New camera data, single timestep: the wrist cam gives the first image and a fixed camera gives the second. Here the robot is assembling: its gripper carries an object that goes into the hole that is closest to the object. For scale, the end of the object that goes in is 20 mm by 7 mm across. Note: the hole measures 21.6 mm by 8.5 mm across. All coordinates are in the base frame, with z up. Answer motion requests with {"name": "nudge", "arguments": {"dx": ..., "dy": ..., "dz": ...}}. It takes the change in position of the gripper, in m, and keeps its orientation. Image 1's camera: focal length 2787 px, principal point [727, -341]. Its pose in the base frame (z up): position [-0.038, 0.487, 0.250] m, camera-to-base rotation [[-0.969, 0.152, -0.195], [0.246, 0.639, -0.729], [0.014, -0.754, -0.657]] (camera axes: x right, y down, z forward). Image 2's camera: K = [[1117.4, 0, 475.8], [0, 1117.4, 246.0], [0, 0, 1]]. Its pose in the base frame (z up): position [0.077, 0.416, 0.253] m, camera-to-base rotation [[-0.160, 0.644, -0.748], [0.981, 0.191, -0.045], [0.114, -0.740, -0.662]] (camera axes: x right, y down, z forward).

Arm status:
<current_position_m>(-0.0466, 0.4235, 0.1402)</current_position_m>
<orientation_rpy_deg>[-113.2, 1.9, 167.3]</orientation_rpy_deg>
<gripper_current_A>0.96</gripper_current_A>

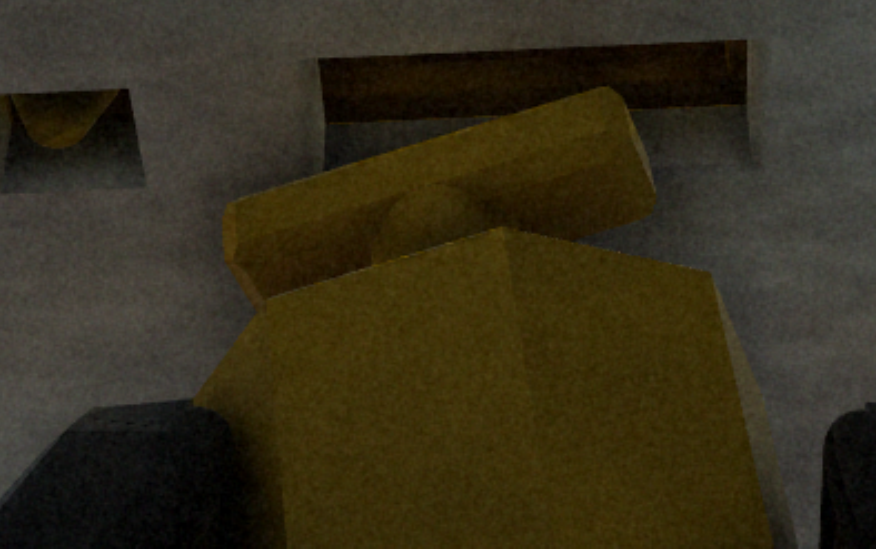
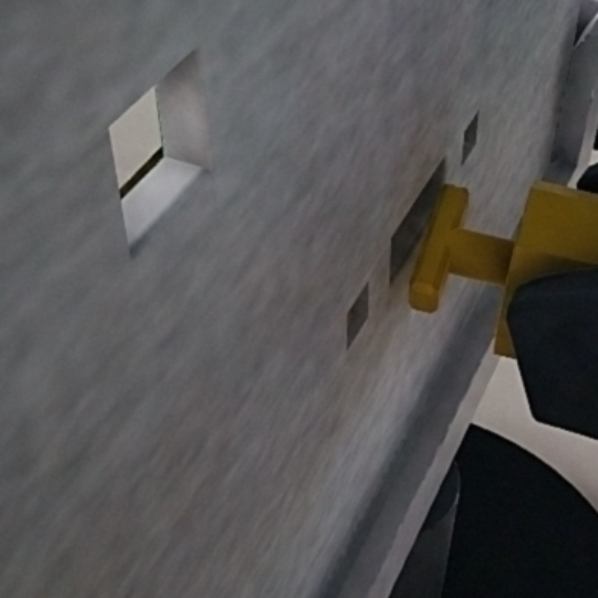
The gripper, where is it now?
(-0.0466, 0.4235, 0.1402)
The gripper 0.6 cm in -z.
{"name": "nudge", "arguments": {"dx": 0.0000, "dy": 0.0000, "dz": -0.0060}}
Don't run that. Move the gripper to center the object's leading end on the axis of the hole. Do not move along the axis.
{"name": "nudge", "arguments": {"dx": -0.0048, "dy": 0.0009, "dz": 0.0002}}
